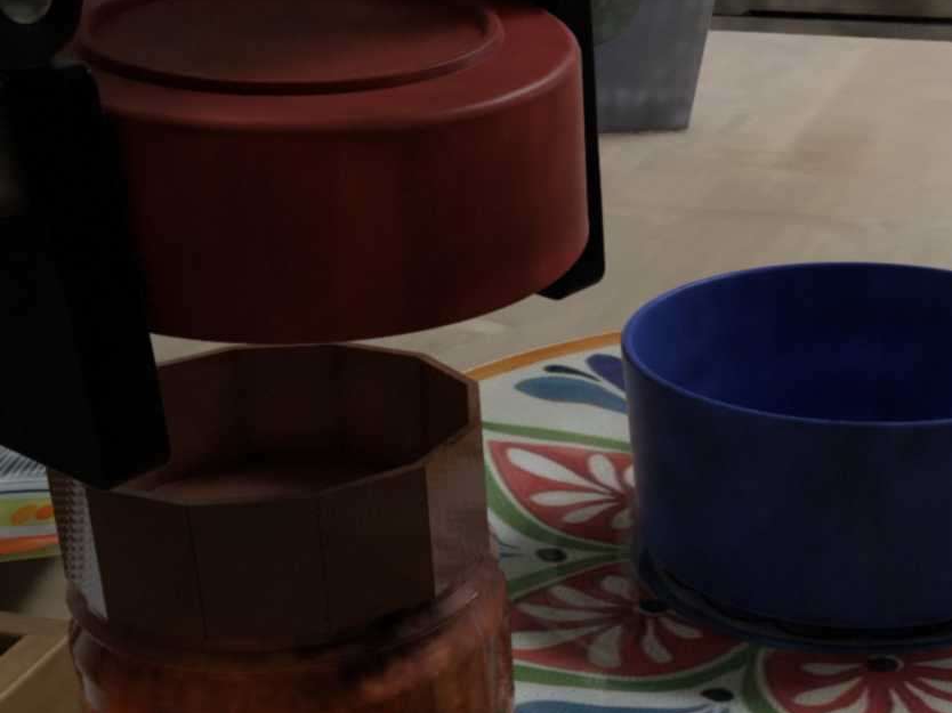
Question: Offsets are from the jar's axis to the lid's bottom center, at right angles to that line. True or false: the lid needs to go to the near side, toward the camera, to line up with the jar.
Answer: False
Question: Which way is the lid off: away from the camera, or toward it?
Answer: toward
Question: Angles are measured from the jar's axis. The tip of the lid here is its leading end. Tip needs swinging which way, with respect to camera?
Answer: Toward the camera.
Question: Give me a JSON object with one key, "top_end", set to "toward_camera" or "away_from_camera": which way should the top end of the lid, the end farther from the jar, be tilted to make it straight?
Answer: {"top_end": "away_from_camera"}
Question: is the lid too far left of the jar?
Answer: no
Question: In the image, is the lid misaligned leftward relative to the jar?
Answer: No
